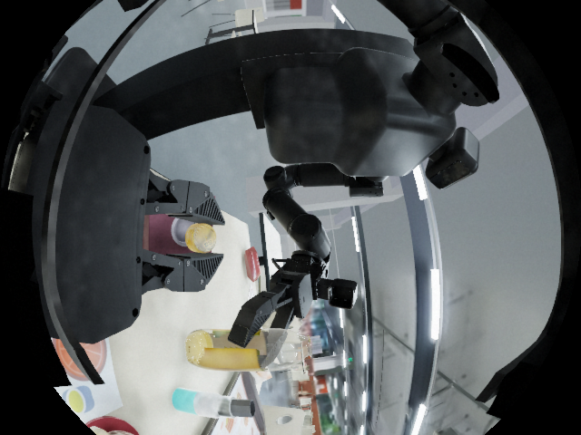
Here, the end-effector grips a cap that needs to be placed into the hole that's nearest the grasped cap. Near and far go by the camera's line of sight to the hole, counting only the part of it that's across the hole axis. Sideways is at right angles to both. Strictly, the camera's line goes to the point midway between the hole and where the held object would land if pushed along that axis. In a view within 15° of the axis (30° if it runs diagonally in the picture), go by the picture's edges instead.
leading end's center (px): (197, 237)
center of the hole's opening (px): (187, 229)
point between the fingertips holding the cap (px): (212, 238)
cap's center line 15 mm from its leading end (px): (204, 238)
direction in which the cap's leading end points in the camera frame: [-0.85, 0.04, 0.53]
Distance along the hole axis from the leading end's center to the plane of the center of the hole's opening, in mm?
Unclear from this far: roughly 9 to 34 mm. A closer look would help.
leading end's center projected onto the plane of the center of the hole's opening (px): (188, 233)
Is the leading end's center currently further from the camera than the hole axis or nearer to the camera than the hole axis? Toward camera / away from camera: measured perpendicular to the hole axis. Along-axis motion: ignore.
further
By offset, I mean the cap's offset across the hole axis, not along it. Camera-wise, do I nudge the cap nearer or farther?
nearer
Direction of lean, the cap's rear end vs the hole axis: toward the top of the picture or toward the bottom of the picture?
up
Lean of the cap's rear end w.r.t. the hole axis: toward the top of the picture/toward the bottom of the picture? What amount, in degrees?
up, 10°
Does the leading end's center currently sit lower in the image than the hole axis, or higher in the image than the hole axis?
lower
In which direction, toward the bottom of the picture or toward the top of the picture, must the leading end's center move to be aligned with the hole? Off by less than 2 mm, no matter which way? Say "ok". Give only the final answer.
up
